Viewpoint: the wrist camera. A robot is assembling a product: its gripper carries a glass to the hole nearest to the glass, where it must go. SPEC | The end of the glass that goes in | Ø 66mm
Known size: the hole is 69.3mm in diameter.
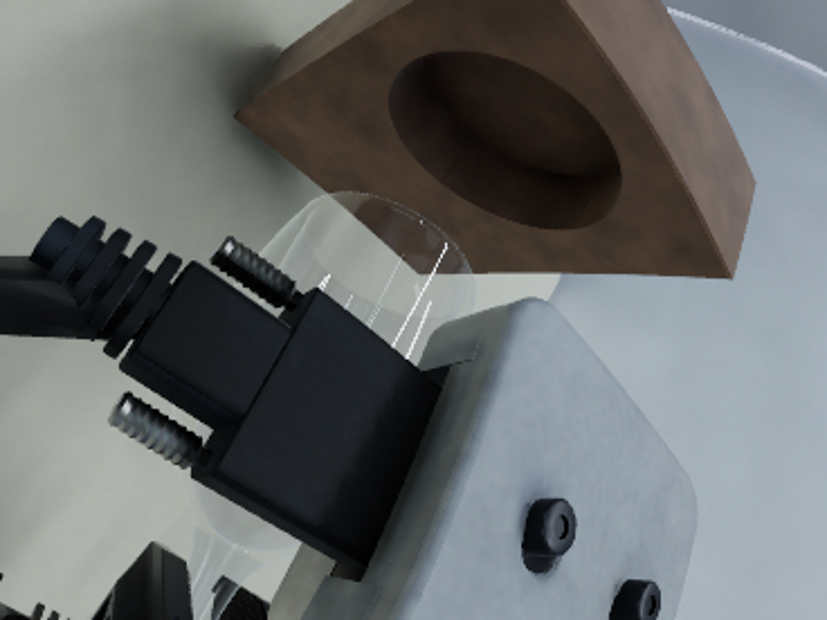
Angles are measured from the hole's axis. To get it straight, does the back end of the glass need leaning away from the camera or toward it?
Away from the camera

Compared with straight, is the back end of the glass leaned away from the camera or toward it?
Toward the camera

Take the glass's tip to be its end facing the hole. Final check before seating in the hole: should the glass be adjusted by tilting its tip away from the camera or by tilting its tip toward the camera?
It should be adjusted by tilting its tip 10° toward the camera.

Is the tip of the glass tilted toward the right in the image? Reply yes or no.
no

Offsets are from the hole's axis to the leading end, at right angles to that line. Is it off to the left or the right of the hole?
left

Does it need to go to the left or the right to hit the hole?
right

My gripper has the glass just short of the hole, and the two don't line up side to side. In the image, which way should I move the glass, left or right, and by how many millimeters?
Right, 13.5 mm

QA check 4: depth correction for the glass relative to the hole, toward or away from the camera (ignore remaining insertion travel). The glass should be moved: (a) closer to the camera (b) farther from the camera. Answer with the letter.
a
